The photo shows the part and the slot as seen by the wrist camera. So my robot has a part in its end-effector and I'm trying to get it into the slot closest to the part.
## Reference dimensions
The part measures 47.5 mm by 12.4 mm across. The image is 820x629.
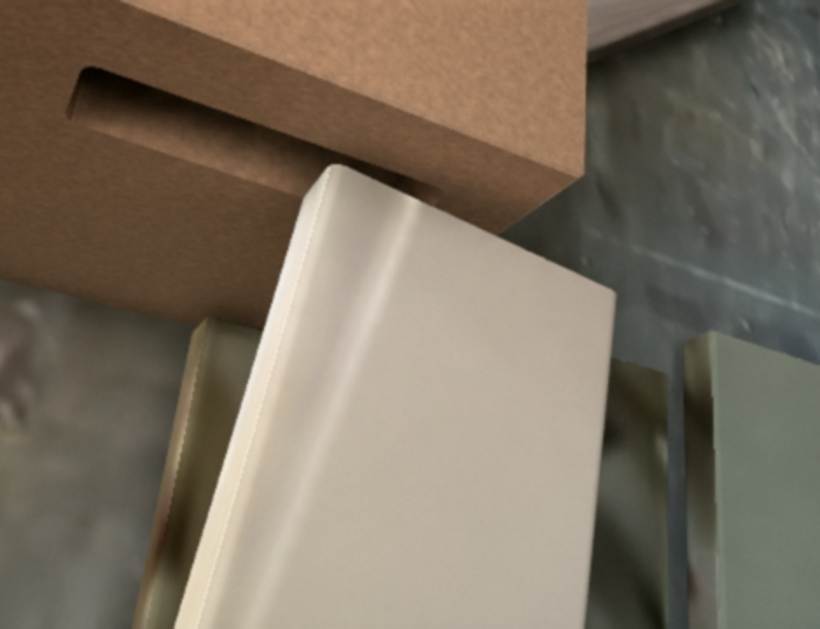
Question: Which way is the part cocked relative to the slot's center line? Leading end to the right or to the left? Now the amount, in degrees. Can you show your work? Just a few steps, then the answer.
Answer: Leading end at [465, 248]
30 mm back along its center line: [429, 438]
If it were straight, that would be at [451, 449]
The difference has a component of 25.2 px to the left
At about 7.55 px/mm, that's 25.2 / 7.55 = 3.3 mm
Its tail end leans asin(3.3 / 30) = 6° that way, so its leading end points to the right
=> Right, 6 degrees

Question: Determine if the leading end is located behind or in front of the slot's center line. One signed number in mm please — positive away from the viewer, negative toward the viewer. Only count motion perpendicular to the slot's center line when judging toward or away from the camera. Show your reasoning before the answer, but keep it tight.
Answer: Leading end at [465, 248], slot at [265, 157]
Gap along the axis ≈ 5.3 mm
Pushed straight in, it lands at [467, 216]
Its miss has a component of 31.7 px away from the viewer
Scale that way ≈ 3.53 px/mm
Offset = 31.7 / 3.53 = 9.0 mm
=> +9.0

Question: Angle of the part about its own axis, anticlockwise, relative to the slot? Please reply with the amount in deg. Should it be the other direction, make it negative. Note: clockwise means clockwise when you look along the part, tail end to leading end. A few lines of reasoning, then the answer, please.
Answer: Across its leading end, its midline runs from [315, 180] to [597, 308]
Matched to the slot, that would run from [317, 178] to [594, 309]
So it's rolled about 2° anticlockwise
=> +2

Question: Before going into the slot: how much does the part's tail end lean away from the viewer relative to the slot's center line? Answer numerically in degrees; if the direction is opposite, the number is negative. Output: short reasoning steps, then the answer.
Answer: If it were straight, the part would be seen about 63° from end-on
It's seen about 57° from end-on
Its tail end leans 63 - 57 = 6° toward the viewer, so its leading end points away from the viewer
=> -6
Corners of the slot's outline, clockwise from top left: [83, 62], [450, 191], [404, 230], [62, 120]
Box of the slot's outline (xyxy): [62, 62, 450, 230]
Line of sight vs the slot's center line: 59 degrees
